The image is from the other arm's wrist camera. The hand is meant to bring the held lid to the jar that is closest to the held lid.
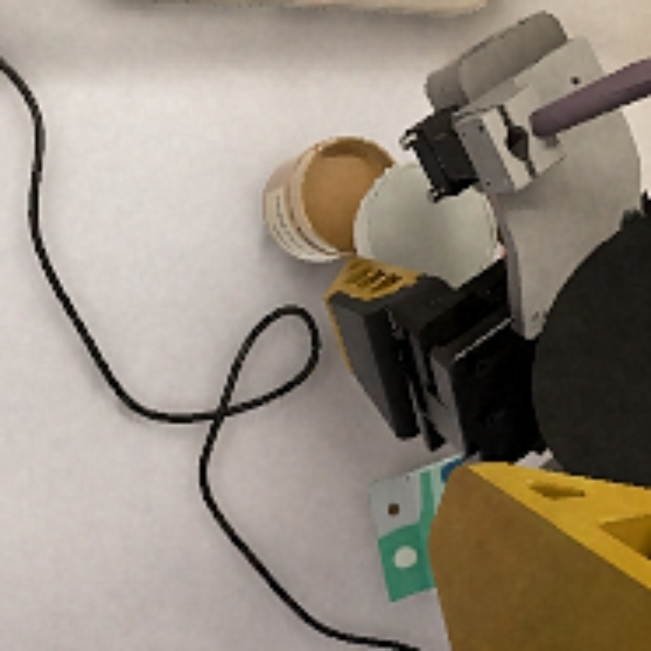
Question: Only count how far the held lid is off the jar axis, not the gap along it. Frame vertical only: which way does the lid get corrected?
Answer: Toward the top
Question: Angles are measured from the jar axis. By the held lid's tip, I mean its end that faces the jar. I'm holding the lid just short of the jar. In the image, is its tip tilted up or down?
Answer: Down
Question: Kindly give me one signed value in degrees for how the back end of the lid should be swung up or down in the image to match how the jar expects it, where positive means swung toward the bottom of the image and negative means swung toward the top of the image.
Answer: +14°
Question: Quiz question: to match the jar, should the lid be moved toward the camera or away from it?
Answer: Toward it
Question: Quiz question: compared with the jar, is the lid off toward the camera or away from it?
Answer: Away from it
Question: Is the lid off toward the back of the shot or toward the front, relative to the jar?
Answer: Toward the back
